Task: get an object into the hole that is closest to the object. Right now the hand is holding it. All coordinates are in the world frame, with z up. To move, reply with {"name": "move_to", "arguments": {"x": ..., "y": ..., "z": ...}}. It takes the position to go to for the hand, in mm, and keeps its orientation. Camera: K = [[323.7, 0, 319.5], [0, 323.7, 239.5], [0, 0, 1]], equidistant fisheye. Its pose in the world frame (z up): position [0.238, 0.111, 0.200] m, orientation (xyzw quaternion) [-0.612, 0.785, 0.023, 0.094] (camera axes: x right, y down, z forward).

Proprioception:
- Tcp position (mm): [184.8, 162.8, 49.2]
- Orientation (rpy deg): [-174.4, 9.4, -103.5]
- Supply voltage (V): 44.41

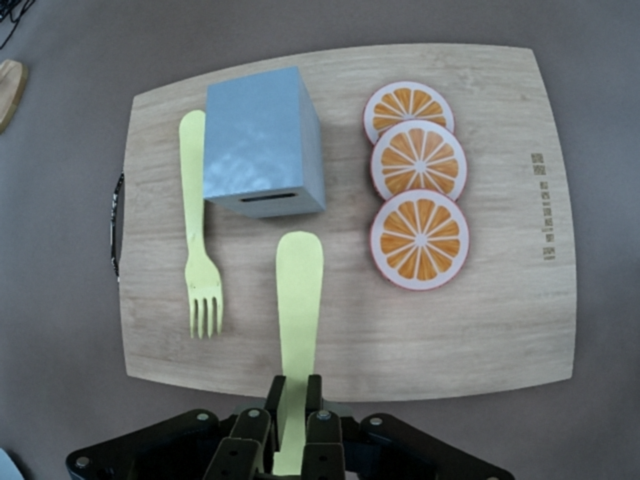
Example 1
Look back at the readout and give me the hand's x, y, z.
[184.8, 162.8, 49.2]
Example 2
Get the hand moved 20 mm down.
{"name": "move_to", "arguments": {"x": 184.8, "y": 162.8, "z": 29.2}}
